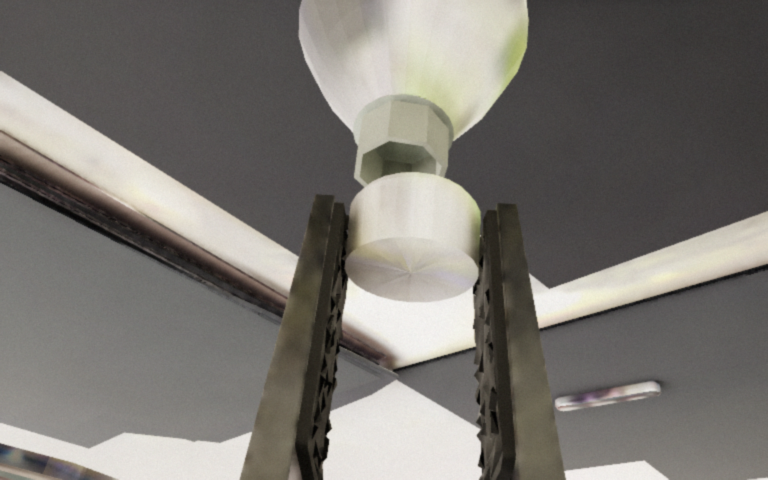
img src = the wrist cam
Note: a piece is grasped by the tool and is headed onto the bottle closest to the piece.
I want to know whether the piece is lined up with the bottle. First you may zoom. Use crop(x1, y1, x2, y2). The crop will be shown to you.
crop(320, 0, 570, 250)
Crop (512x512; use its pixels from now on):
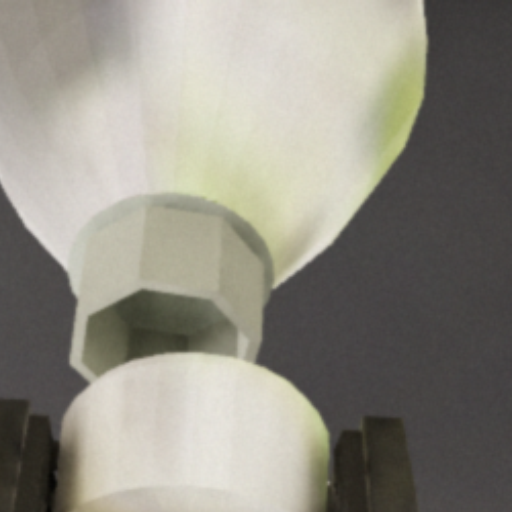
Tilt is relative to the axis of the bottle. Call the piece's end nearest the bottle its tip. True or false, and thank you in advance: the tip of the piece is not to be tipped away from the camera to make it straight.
False
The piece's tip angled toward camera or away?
toward
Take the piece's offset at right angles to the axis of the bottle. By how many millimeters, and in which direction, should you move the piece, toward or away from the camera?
4.1 mm away from the camera
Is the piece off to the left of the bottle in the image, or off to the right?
It's off to the right.
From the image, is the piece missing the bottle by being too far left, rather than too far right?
No
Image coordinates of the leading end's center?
(195, 427)
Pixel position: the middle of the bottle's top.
(164, 351)
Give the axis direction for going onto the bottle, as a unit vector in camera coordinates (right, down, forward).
[0.08, -0.79, 0.60]
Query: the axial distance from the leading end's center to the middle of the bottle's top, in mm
14.9 mm
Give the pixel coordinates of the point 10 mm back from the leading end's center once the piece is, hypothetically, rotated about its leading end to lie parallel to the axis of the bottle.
(190, 500)
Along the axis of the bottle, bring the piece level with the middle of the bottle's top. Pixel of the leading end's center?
(201, 329)
